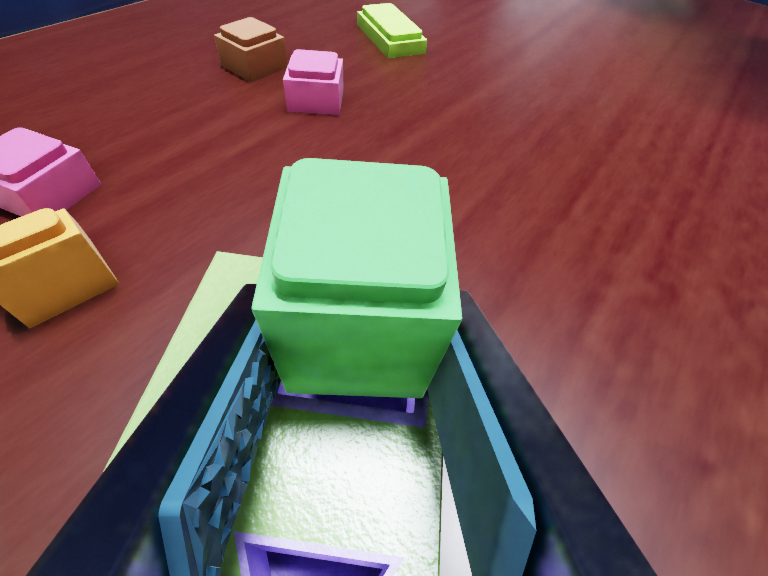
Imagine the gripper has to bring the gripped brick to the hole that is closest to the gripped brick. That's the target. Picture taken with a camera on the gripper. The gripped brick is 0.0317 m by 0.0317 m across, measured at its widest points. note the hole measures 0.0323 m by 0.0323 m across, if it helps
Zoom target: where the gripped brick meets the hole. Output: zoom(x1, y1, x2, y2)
zoom(190, 200, 510, 520)
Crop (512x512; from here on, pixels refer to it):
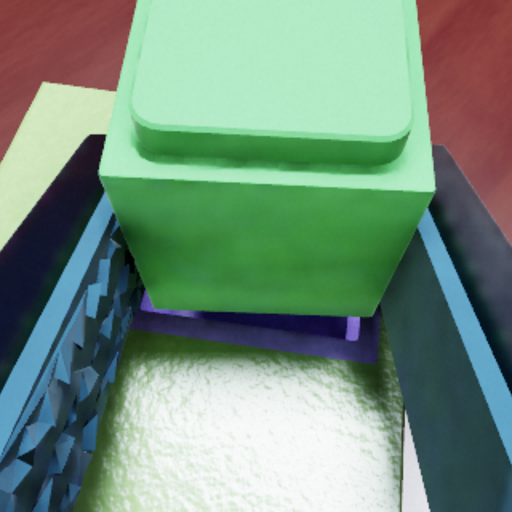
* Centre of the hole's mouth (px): (266, 228)
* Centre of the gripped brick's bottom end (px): (269, 214)
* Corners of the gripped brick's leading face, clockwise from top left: (180, 125), (365, 135), (373, 317), (152, 309)
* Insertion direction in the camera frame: [-0.06, 0.60, 0.80]
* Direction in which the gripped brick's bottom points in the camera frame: [-0.07, 0.54, 0.84]
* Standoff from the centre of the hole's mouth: 3.6 mm
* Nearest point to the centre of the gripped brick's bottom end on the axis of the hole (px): (266, 217)
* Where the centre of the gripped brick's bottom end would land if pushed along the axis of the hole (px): (269, 225)
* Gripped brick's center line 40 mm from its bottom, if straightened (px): (273, 24)
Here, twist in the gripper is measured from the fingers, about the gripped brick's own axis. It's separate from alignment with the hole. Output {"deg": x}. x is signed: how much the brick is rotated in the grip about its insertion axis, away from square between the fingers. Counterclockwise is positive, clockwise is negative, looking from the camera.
{"deg": -2}
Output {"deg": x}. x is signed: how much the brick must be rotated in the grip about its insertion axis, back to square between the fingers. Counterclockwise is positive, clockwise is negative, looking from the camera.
{"deg": 2}
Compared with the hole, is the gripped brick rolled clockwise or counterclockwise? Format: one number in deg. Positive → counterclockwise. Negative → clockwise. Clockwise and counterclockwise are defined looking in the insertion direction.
6
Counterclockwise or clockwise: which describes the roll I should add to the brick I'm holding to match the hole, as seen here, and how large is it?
Clockwise, 6°.
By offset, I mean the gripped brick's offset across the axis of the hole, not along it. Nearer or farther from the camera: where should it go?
nearer
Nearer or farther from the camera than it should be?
farther
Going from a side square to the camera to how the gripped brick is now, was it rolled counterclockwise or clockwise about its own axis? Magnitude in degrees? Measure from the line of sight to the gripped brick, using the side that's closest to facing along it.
Clockwise, 1°
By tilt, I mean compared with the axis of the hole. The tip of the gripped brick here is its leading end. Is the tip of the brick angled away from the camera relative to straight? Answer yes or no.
yes
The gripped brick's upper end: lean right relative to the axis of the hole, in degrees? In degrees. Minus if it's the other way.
1
